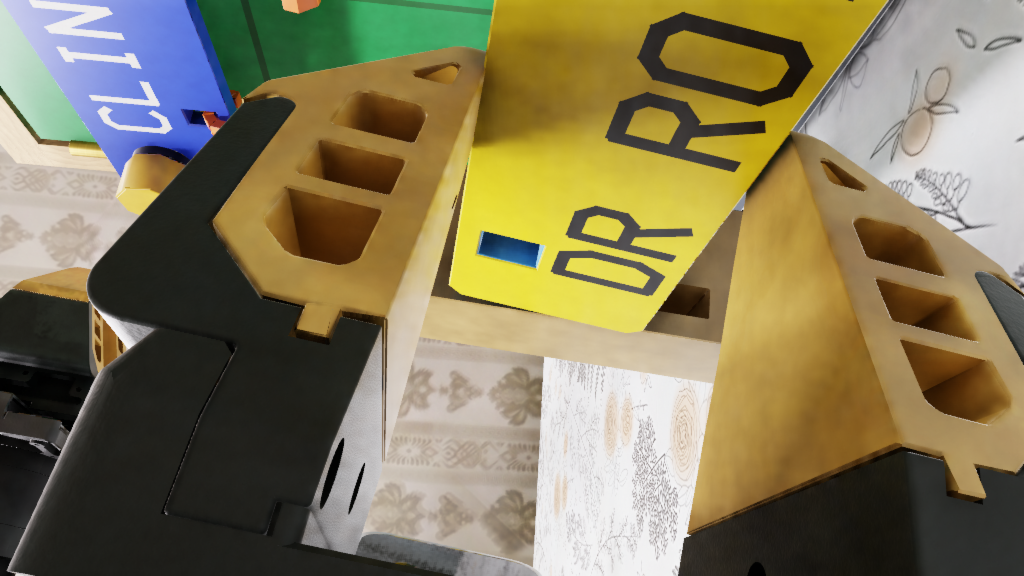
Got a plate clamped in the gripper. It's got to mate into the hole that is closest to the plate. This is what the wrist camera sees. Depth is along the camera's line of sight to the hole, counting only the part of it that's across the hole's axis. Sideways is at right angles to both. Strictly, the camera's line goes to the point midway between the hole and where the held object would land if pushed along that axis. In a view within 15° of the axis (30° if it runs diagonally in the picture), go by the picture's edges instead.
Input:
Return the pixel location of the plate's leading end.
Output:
(546, 300)
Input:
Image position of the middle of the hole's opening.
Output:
(615, 288)
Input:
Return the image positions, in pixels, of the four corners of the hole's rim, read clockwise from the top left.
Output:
(523, 258), (710, 288), (709, 319), (518, 288)
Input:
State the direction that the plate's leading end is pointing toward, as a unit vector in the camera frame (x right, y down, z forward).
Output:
[-0.15, 0.45, 0.88]
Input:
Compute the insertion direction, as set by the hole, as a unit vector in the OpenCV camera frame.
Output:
[-0.10, 0.38, 0.92]
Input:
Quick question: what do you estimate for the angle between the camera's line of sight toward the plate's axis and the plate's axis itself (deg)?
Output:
28 degrees
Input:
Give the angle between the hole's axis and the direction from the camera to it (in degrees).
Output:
26 degrees
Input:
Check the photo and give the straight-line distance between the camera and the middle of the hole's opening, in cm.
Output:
18.4 cm
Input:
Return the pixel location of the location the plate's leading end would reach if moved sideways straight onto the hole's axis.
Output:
(619, 282)
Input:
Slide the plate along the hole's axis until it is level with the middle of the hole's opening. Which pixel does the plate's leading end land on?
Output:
(544, 306)
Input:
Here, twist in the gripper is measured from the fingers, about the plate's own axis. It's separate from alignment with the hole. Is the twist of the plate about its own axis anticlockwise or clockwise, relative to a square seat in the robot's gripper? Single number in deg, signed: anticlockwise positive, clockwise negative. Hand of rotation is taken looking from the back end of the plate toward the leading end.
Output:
0
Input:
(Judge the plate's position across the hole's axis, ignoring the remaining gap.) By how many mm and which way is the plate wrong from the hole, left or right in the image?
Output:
13 mm left
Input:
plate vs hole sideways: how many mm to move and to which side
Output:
13 mm, right
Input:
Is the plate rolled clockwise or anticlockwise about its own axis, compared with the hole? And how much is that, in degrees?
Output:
Clockwise, 4 degrees
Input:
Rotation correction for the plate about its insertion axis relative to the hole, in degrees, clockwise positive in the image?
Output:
-4
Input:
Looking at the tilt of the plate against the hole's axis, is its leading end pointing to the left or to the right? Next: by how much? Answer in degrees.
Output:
Left, 1 degree
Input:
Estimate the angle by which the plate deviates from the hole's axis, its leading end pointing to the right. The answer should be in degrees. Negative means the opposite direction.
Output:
-1
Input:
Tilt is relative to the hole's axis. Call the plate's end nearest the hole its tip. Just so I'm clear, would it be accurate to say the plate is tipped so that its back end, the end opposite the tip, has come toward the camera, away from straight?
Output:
No
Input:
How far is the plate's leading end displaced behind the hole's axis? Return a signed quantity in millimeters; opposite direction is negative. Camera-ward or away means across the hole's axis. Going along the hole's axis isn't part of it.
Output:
-12
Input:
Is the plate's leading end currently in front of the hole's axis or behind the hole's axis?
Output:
In front
